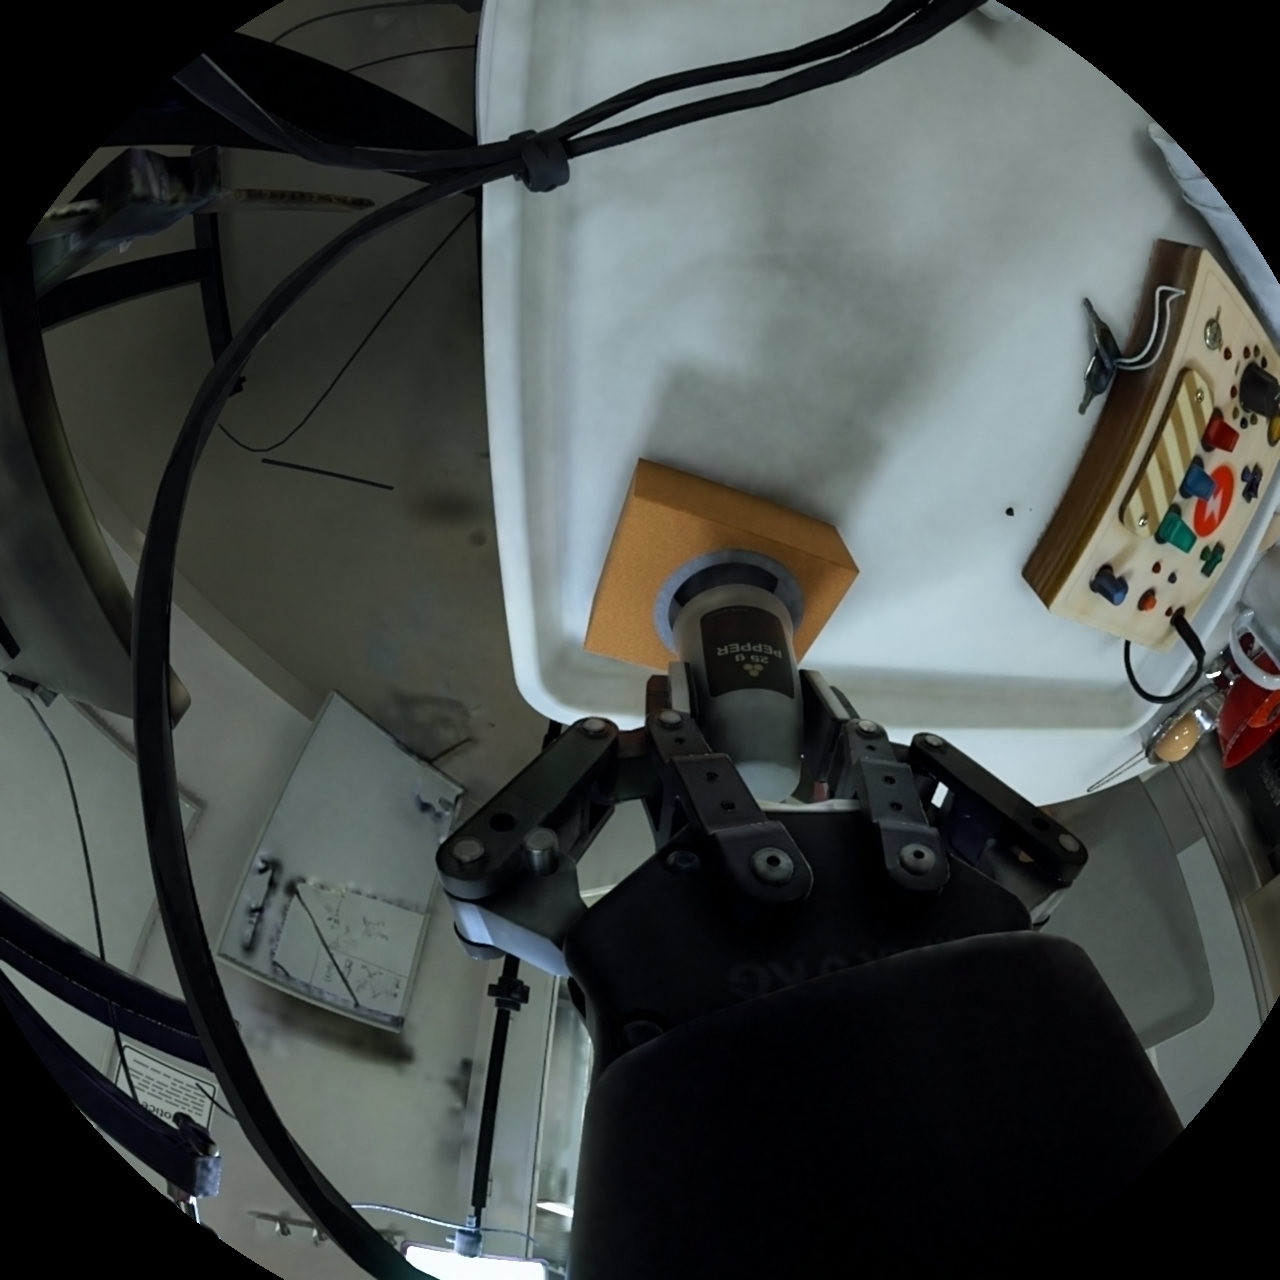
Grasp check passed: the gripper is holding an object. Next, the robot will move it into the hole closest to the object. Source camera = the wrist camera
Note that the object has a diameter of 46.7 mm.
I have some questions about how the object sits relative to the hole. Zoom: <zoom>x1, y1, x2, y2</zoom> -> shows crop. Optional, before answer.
<zoom>540, 540, 900, 900</zoom>
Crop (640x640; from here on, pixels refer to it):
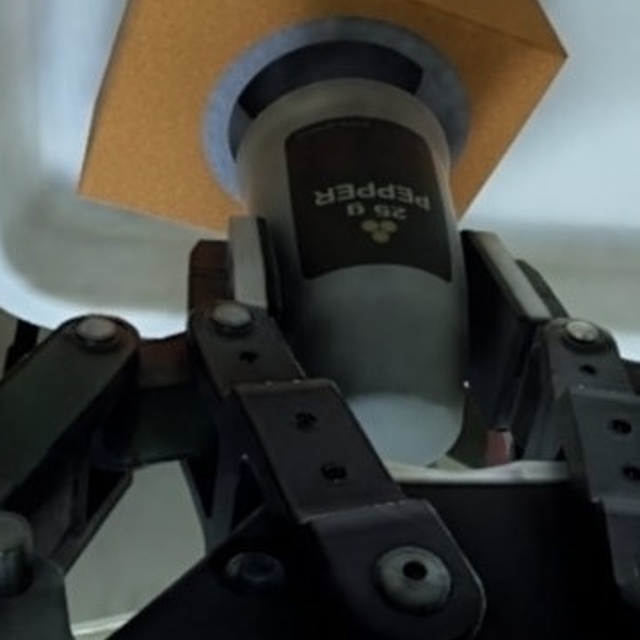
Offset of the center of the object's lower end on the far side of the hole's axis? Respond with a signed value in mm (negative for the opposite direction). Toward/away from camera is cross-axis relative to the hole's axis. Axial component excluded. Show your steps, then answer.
Leading end at (341, 164), hole at (337, 133)
Gap along the axis ≈ 2.1 mm
Pushed straight in, it lands at (341, 158)
Its miss has a component of 25.3 px to the far side
Scale that way ≈ 3.58 px/mm
Offset = 25.3 / 3.58 = 7.1 mm
Final answer: 7.1
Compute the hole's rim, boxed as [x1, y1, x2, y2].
[228, 39, 445, 214]
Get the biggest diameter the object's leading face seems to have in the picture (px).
212 px
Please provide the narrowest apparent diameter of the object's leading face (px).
163 px
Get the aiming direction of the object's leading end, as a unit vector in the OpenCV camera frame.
[0.05, -0.65, 0.76]
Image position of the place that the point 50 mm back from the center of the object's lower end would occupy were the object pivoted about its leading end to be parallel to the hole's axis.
(366, 346)
